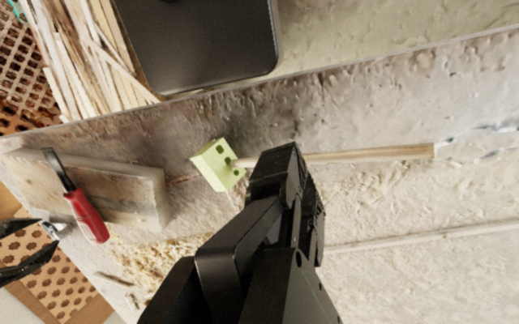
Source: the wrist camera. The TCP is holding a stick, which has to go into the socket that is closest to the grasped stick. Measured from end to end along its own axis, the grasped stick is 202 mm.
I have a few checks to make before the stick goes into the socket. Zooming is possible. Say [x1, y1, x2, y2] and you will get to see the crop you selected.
[180, 120, 280, 220]
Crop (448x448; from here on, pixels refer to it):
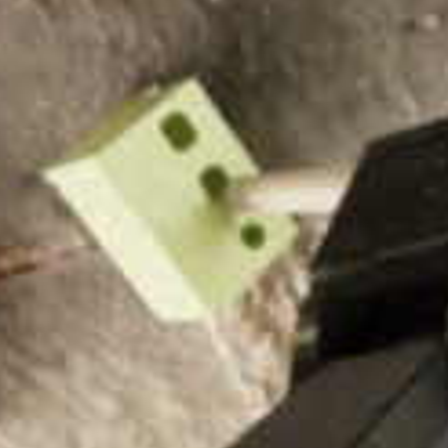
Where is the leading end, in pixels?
[238, 195]
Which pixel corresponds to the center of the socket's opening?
[216, 184]
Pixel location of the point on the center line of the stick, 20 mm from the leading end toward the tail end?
[284, 192]
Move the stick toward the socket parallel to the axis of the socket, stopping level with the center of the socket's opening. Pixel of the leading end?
[225, 198]
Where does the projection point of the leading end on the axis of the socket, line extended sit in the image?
[229, 181]
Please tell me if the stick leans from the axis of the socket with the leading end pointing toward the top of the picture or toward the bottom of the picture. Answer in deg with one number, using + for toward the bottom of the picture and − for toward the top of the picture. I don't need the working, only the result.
-5
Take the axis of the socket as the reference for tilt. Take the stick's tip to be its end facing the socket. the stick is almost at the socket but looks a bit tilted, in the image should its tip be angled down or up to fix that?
its tip should be angled down.
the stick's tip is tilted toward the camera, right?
yes
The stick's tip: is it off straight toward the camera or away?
Toward, by 4°.
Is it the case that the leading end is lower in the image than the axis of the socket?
yes
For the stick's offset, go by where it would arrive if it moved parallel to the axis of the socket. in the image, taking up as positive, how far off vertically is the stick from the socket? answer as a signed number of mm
-4.4 mm
